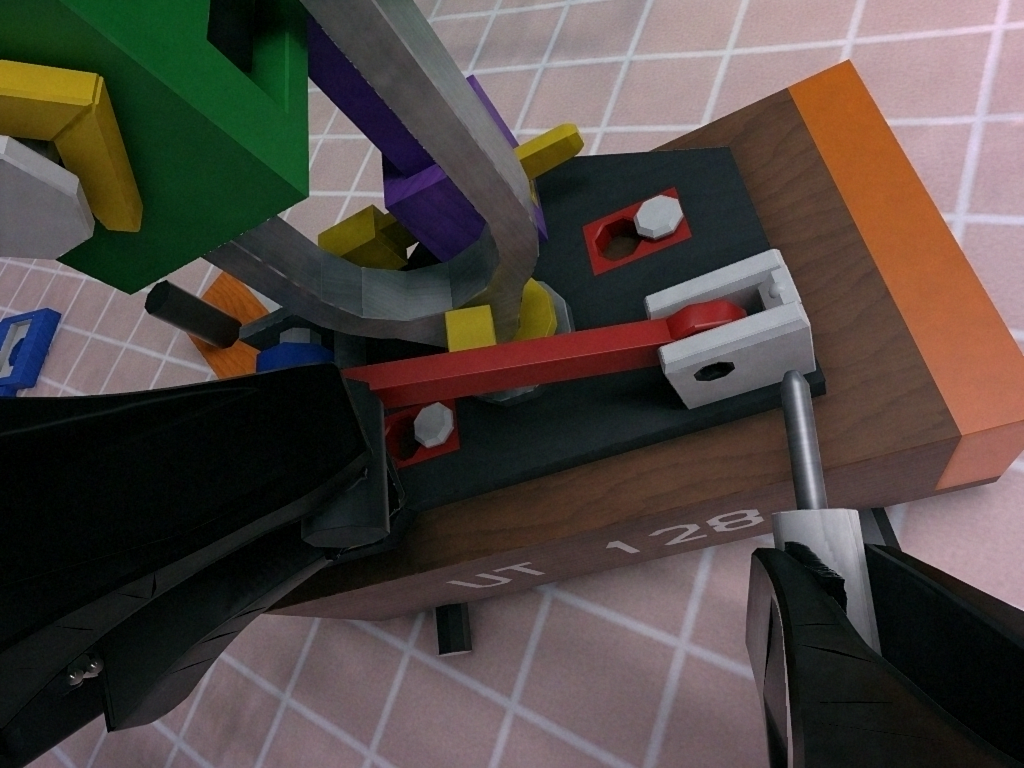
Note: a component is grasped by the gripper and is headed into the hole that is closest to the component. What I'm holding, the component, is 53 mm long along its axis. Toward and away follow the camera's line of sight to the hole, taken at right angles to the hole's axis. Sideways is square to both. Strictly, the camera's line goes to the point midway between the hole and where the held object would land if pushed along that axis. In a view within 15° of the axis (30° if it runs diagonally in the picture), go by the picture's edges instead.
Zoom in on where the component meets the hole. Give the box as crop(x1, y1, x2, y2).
crop(640, 270, 910, 540)
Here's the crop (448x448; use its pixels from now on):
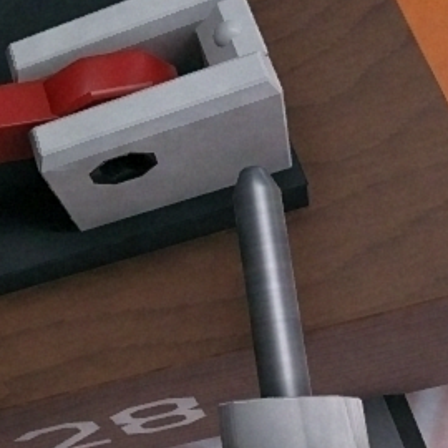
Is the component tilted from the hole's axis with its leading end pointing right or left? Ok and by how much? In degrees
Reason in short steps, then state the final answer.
Leading end at [252, 168]
30 mm back along its center line: [292, 438]
If it were straight, that would be at [353, 427]
The difference has a component of 60.4 px left
At about 10.5 px/mm, that's 60.4 / 10.5 = 5.8 mm
Its rear end leans asin(5.8 / 30) = 11° that way, so its leading end points right
Answer: right, 11°
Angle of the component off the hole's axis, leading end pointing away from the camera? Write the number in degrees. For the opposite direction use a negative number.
-7
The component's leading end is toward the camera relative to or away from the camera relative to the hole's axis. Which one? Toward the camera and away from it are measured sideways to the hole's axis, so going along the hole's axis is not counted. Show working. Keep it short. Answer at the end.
Leading end at [252, 168], hole at [123, 168]
Gap along the axis ≈ 5.7 mm
Pushed straight in, it lands at [235, 125]
Its miss has a component of 6.4 px toward the camera
Scale that way ≈ 3.4 px/mm
Offset = 6.4 / 3.4 = 1.9 mm
Answer: toward
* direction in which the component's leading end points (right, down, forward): [-0.02, -0.96, 0.28]
